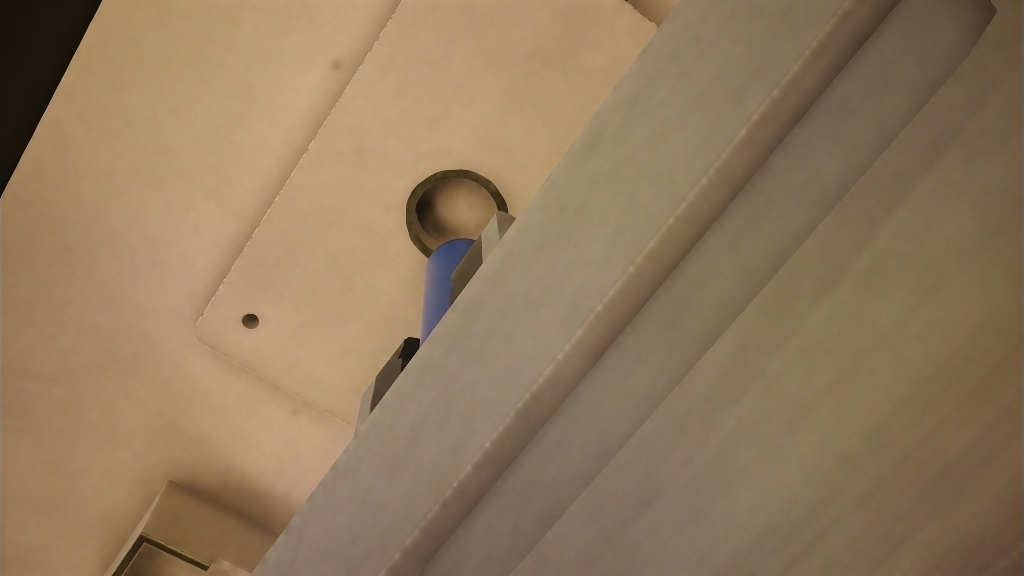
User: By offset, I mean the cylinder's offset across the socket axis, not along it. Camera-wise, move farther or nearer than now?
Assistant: Nearer
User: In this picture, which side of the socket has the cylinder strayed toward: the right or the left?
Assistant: It has strayed toward the right.
